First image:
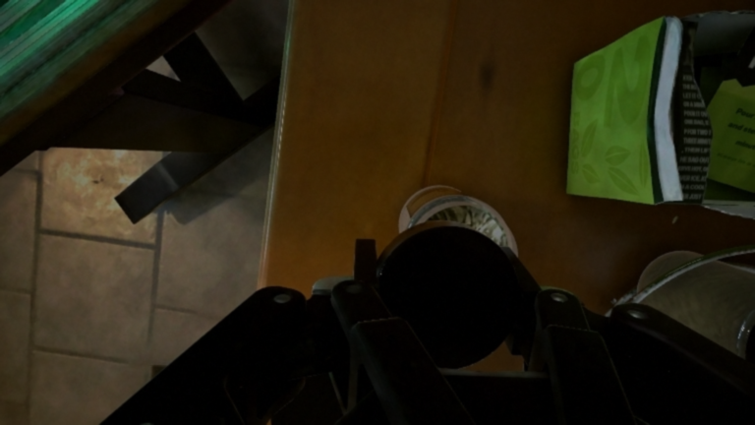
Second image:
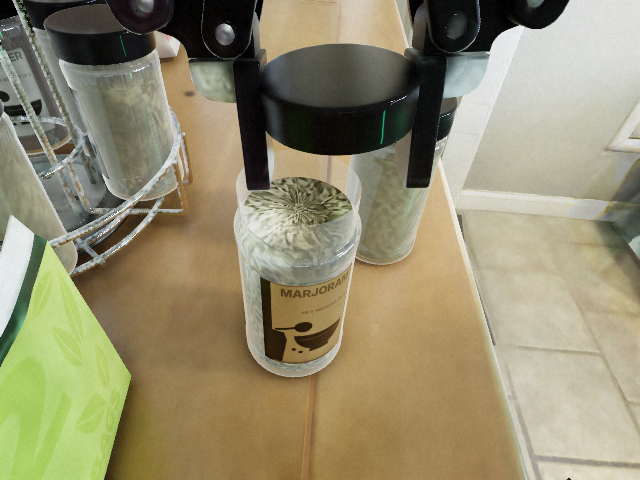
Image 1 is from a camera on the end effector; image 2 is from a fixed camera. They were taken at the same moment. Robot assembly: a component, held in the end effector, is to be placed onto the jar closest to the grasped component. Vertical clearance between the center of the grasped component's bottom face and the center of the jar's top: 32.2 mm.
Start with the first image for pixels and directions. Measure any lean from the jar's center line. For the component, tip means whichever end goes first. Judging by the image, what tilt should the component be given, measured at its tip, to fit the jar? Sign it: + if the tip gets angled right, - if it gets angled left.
6°
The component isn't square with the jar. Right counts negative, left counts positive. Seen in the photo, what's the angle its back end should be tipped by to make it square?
6°
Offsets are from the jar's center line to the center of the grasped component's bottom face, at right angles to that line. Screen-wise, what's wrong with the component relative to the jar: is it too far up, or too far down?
It's too far down on the screen.
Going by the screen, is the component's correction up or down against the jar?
The correction is up on the screen.
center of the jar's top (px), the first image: (458, 253)
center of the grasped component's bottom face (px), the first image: (439, 288)
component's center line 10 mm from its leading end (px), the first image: (445, 297)
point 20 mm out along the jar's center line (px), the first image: (467, 264)
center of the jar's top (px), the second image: (298, 209)
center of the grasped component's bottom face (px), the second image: (338, 114)
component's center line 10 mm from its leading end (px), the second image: (338, 80)
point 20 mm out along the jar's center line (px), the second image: (300, 159)
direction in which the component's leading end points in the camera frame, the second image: [0.04, 0.71, 0.70]
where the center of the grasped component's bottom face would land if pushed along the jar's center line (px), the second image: (329, 200)
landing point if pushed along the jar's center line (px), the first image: (430, 265)
